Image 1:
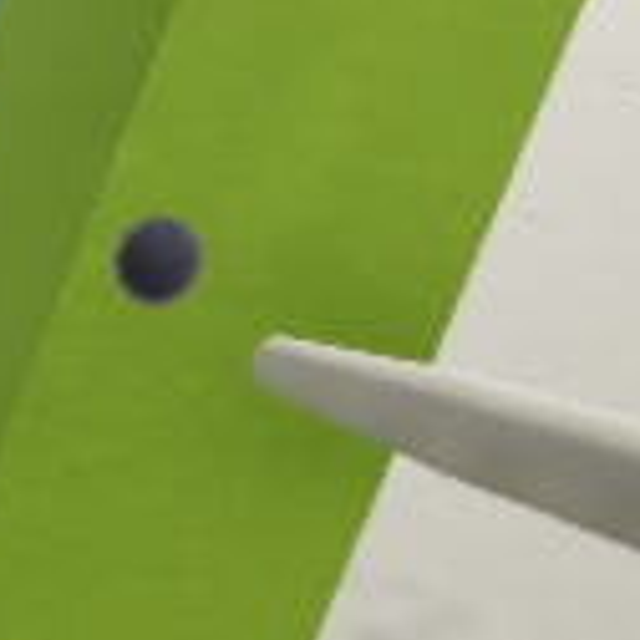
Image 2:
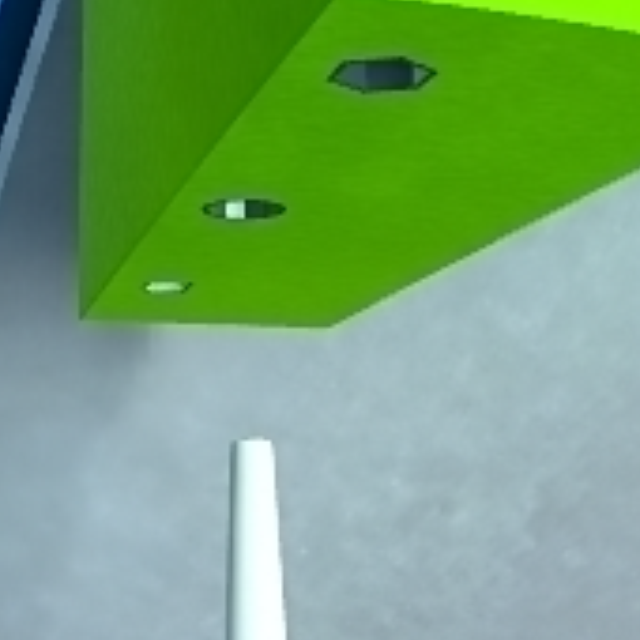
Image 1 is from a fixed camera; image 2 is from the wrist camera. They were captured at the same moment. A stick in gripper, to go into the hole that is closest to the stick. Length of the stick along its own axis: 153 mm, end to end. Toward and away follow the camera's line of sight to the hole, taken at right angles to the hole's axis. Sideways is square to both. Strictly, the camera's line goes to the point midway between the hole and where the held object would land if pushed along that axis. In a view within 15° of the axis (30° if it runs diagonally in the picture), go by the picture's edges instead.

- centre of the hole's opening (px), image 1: [157, 261]
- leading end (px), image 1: [273, 363]
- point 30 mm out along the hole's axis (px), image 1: [394, 354]
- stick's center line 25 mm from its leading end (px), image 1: [578, 465]
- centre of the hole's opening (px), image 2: [243, 209]
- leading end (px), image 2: [251, 437]
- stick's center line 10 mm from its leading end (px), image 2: [253, 564]
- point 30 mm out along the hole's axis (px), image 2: [245, 597]
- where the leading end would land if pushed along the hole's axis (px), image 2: [250, 219]
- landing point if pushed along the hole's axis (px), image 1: [156, 307]
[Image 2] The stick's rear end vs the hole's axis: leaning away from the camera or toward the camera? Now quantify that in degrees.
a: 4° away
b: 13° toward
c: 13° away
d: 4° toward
d
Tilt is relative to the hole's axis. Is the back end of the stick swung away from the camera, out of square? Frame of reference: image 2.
No
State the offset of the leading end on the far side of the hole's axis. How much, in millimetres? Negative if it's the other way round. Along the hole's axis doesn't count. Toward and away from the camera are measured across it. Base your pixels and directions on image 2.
3
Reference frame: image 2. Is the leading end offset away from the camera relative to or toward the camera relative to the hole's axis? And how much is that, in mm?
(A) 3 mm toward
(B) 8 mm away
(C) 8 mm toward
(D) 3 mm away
D
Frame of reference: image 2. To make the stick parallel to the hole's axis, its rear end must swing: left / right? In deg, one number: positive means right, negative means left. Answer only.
-1
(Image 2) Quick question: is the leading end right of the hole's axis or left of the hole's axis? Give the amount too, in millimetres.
0 mm
